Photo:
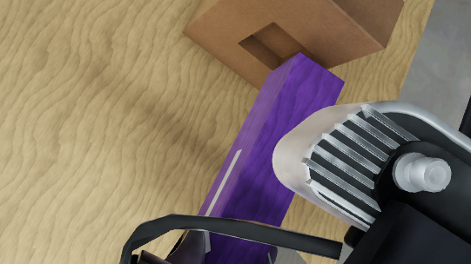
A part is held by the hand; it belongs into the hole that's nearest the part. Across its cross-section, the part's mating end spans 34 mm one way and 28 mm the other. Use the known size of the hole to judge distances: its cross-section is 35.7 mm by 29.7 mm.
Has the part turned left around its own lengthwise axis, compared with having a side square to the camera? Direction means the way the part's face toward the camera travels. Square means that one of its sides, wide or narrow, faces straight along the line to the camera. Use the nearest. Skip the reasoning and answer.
No

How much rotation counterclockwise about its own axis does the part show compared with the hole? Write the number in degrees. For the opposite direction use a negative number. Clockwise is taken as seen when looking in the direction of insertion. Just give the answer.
+9

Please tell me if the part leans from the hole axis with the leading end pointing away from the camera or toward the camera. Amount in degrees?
Toward, 1°

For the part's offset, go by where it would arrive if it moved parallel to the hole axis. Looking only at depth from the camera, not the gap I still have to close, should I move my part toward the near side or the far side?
Toward the far side.

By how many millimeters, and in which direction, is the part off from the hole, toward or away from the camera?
5.9 mm toward the camera
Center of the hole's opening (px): x=274, y=49
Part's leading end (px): x=304, y=77
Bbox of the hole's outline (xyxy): [237, 21, 315, 72]
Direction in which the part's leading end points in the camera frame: [0.46, -0.86, 0.24]
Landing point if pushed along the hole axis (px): x=313, y=59
